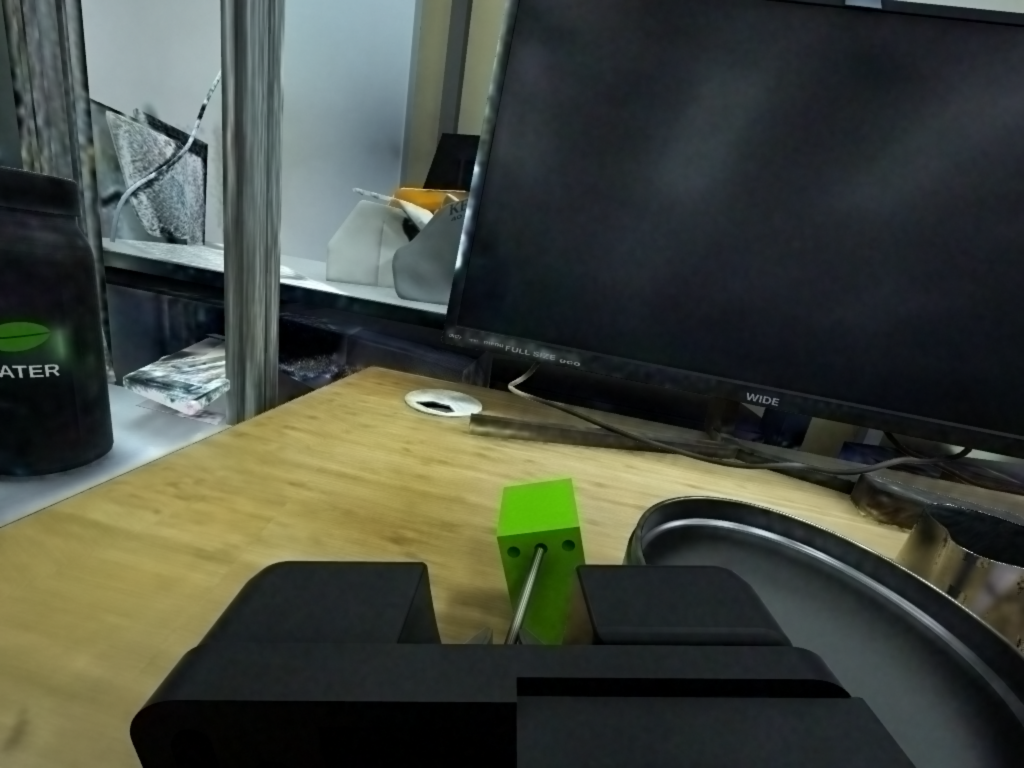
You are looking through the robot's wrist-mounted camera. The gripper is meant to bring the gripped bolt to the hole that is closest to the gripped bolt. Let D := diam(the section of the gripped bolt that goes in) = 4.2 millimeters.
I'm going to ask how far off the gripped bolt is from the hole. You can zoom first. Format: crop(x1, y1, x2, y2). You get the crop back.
crop(500, 520, 600, 620)
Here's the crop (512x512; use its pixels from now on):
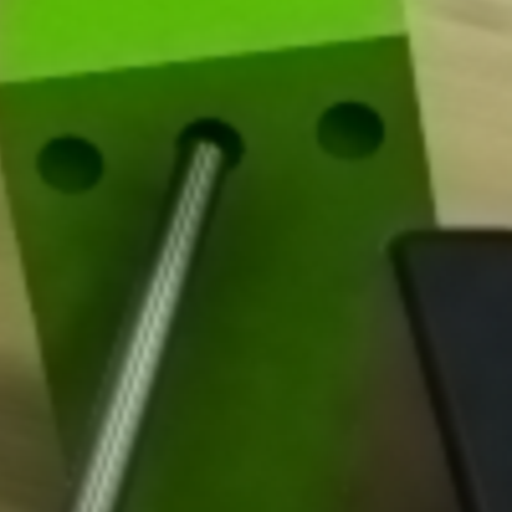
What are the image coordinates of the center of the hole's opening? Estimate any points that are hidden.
[209, 148]
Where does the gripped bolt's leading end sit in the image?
[206, 149]
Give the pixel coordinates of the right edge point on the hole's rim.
[244, 148]
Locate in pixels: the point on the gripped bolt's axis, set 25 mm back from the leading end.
[115, 438]
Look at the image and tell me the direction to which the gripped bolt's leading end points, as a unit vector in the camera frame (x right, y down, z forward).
[0.32, -0.51, 0.80]
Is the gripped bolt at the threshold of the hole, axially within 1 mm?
yes
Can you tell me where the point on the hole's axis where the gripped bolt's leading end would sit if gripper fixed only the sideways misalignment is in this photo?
[209, 153]
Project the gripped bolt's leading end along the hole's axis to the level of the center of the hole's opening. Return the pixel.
[206, 144]
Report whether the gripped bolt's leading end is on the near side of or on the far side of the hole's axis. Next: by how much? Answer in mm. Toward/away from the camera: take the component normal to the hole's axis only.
near side, 0.3 mm
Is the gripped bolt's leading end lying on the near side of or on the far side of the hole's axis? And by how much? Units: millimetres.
near side, 0.3 mm
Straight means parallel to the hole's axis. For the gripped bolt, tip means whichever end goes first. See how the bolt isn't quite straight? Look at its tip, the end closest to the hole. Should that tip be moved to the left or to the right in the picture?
Left
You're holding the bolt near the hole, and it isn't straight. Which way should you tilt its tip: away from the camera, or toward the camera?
away
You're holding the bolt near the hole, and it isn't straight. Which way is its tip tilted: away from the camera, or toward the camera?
toward
